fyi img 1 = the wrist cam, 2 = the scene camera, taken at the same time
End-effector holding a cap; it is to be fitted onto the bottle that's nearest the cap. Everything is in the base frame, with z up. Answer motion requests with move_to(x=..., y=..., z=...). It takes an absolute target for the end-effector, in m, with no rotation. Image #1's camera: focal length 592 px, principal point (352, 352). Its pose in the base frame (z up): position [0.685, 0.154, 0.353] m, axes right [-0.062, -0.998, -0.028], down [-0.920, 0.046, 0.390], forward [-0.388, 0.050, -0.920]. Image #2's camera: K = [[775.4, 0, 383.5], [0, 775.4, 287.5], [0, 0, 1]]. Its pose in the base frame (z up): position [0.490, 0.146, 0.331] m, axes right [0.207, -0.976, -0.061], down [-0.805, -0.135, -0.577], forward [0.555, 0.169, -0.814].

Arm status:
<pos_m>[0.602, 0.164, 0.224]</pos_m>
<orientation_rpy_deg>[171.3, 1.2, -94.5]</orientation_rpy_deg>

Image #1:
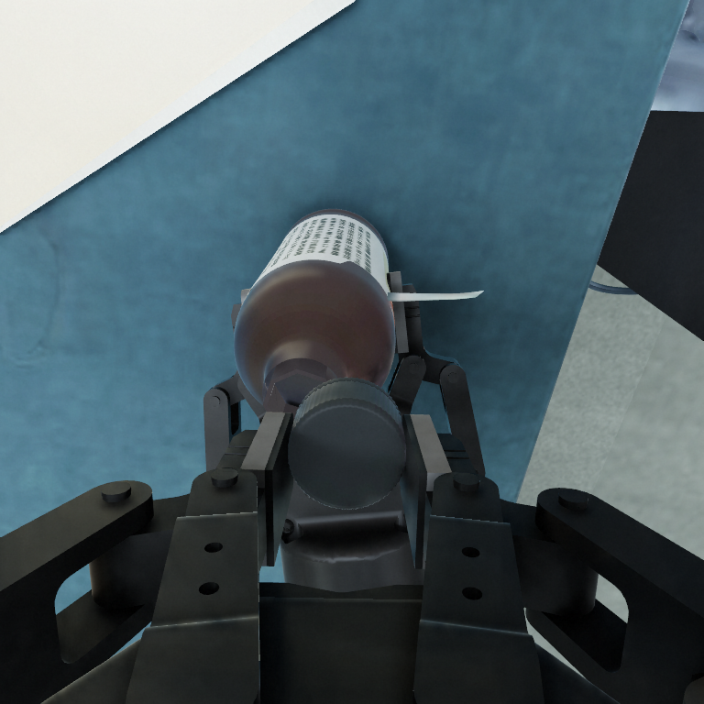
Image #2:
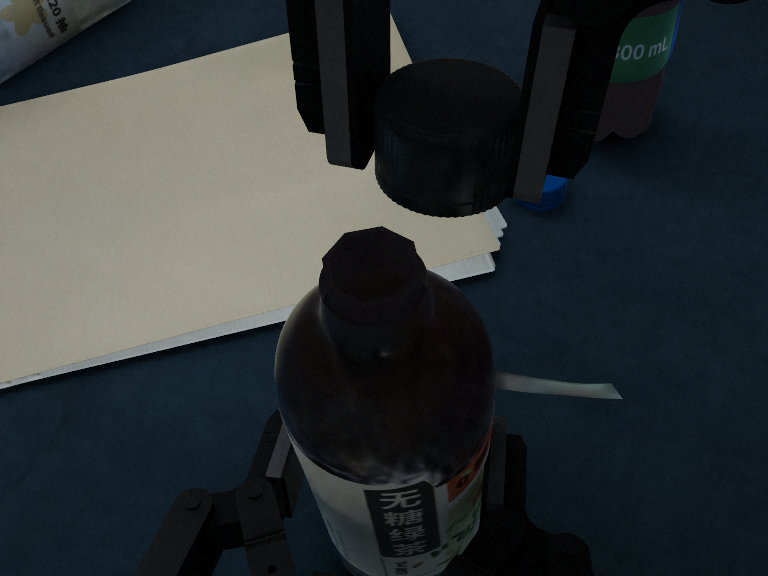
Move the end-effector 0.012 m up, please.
move_to(x=0.602, y=0.164, z=0.236)
